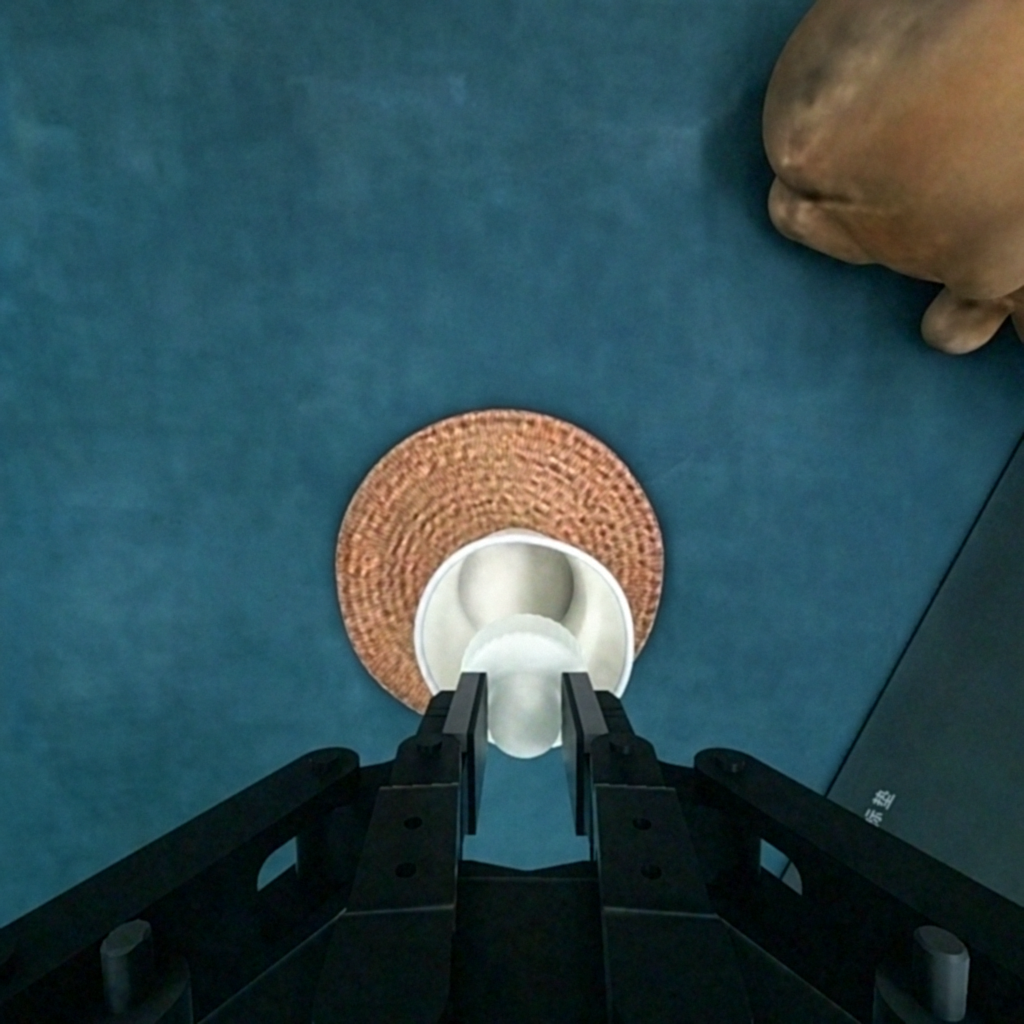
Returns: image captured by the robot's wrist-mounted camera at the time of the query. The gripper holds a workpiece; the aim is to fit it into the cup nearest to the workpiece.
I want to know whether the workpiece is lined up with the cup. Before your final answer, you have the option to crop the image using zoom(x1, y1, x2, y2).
zoom(370, 430, 740, 800)
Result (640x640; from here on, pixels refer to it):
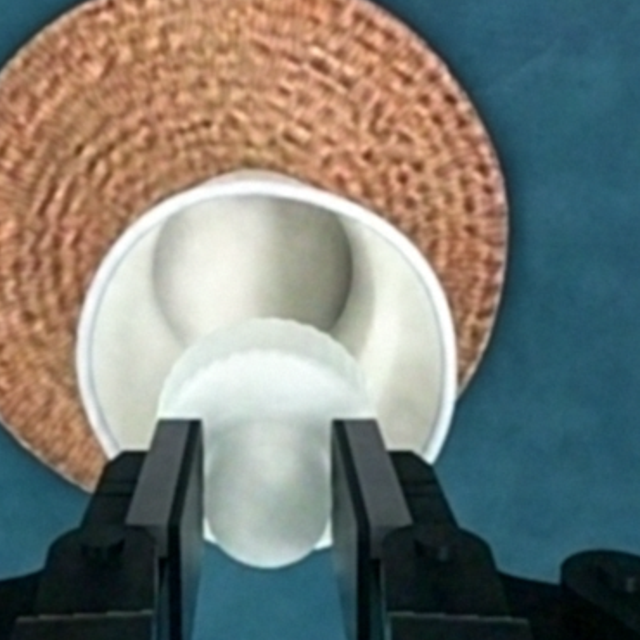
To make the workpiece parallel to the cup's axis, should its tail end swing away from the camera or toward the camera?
Toward
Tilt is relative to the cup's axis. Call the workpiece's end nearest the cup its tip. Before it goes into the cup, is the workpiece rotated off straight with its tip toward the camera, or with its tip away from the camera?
It's rotated with its tip toward the camera.
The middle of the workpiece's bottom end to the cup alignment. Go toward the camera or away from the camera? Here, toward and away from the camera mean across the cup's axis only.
Toward
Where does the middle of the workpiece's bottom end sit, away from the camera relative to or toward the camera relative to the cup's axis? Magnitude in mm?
Away, 4 mm
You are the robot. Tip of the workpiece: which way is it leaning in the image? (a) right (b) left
a
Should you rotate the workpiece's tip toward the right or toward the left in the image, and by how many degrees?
Toward the left, 4°
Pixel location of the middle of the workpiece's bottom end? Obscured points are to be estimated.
(266, 418)
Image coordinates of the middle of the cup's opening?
(266, 371)
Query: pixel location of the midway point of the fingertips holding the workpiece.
(267, 498)
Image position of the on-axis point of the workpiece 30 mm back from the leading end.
(267, 519)
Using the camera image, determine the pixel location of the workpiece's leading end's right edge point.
(374, 402)
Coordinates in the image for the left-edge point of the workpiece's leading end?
(159, 433)
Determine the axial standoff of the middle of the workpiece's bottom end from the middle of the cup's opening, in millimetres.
11 mm
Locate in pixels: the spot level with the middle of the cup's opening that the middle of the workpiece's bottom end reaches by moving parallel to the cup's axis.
(262, 394)
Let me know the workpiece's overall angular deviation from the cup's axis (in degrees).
8°
